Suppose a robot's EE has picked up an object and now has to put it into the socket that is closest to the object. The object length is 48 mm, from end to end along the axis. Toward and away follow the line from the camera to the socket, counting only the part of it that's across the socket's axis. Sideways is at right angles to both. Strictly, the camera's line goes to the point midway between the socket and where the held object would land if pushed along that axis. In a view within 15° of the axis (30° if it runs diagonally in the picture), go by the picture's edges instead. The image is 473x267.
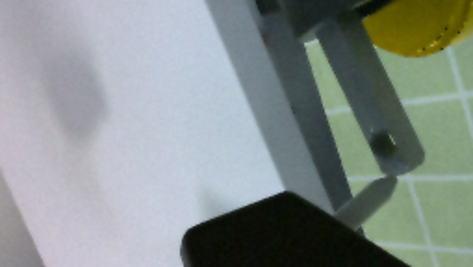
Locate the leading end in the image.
(394, 178)
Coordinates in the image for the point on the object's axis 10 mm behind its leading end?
(368, 201)
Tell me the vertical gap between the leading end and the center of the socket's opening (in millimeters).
3 mm
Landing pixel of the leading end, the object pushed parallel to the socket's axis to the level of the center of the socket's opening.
(402, 173)
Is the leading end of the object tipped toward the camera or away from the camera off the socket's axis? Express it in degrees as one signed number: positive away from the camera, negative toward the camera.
3
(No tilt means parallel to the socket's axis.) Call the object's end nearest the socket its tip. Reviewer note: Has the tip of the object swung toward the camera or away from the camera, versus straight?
The tip has swung 3° away from the camera.
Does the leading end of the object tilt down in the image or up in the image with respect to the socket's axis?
up
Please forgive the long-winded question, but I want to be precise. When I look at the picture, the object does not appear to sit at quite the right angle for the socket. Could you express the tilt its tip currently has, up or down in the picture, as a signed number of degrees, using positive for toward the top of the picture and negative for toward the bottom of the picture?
+6°
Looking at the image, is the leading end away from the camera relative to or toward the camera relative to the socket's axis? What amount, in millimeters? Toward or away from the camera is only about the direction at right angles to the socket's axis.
toward, 1 mm
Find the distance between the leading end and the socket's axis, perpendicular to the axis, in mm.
8 mm
